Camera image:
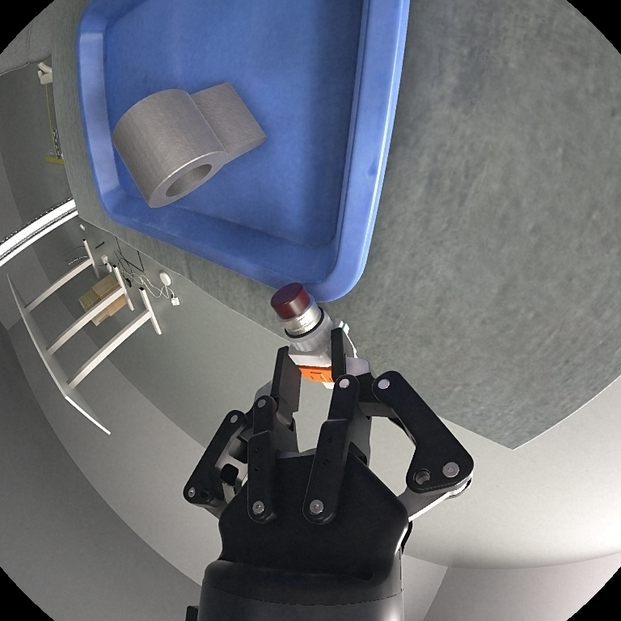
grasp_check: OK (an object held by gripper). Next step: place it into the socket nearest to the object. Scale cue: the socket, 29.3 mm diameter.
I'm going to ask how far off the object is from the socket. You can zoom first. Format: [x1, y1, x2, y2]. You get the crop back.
[80, 90, 440, 450]
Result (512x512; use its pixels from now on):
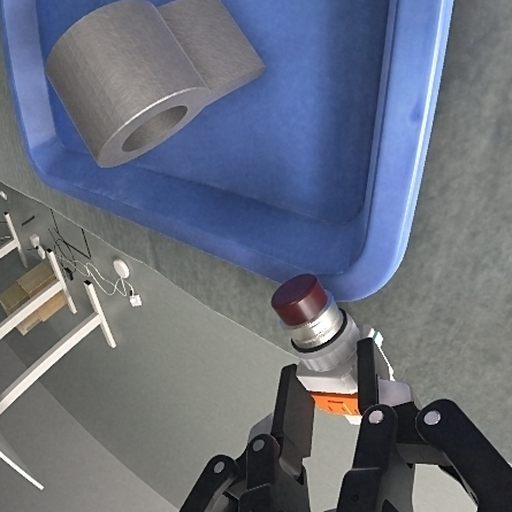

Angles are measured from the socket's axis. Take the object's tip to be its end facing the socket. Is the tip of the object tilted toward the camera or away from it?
toward

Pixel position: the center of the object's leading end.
(292, 288)

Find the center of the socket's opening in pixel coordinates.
(154, 129)

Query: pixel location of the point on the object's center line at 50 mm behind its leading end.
(347, 372)

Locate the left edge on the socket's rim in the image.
(123, 151)

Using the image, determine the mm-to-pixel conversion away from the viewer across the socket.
0.7

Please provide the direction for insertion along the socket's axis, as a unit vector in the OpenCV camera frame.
[-0.51, -0.79, -0.34]

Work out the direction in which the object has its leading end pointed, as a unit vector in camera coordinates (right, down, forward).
[-0.46, -0.73, -0.51]

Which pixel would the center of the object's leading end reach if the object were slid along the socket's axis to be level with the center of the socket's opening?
(177, 112)

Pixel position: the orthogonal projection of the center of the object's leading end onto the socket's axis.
(269, 302)
